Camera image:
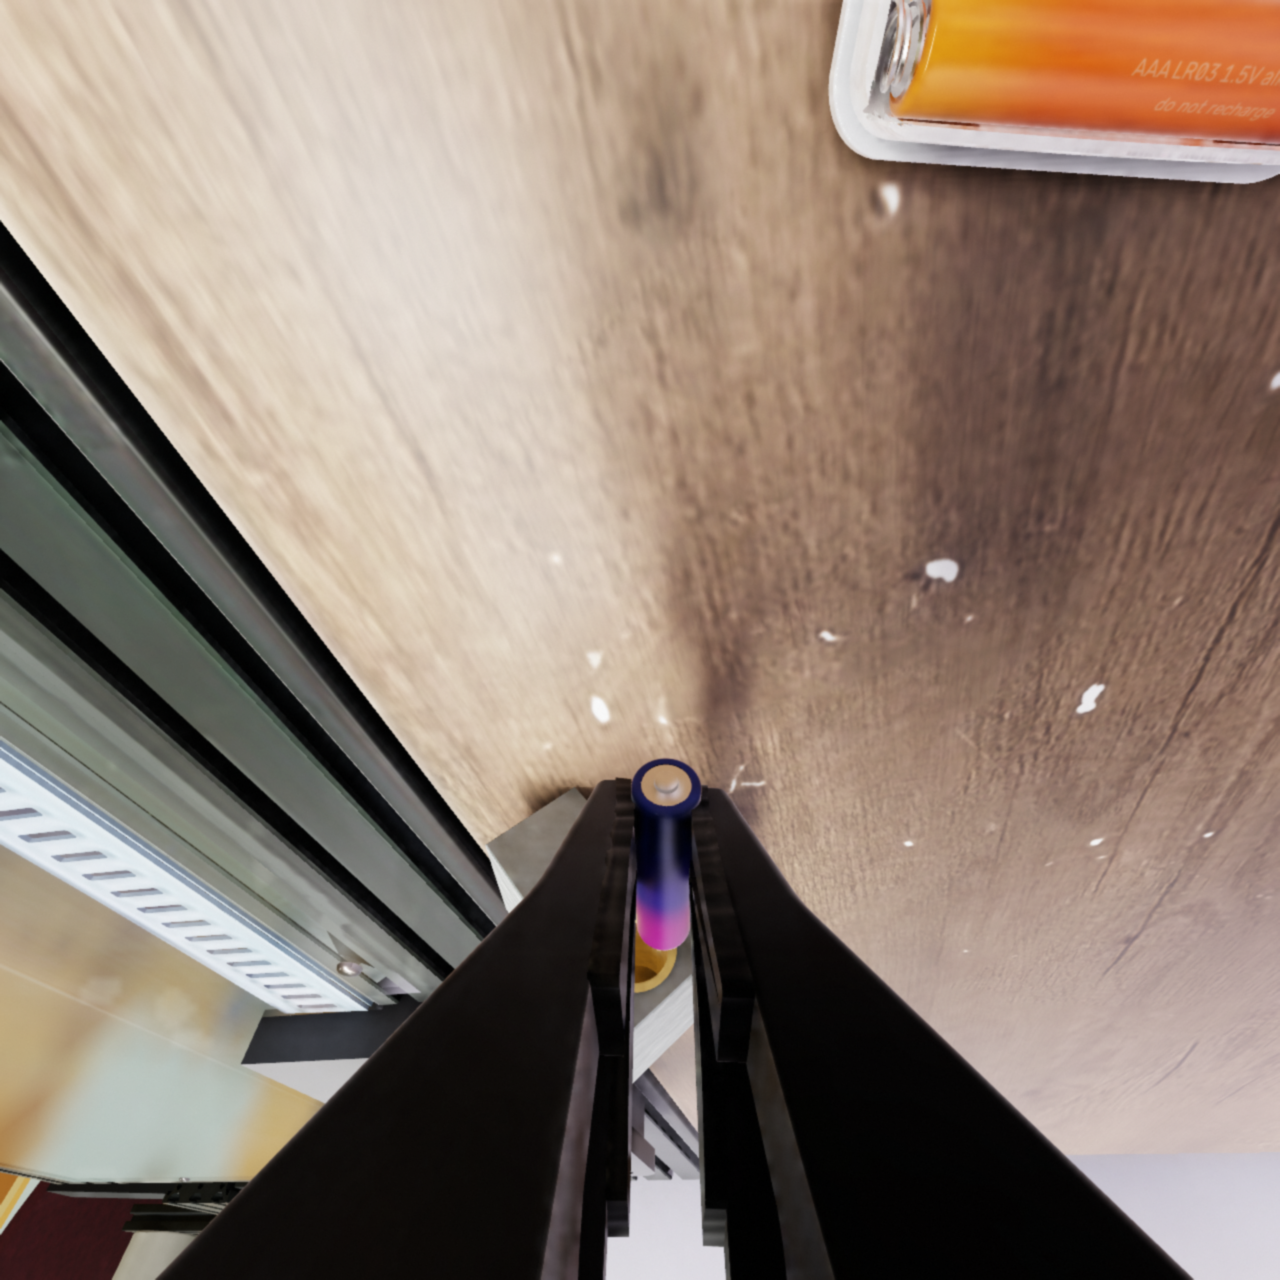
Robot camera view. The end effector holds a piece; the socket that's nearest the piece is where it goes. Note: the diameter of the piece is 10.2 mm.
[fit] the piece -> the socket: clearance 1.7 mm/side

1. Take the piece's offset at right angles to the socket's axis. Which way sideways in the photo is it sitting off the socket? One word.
right
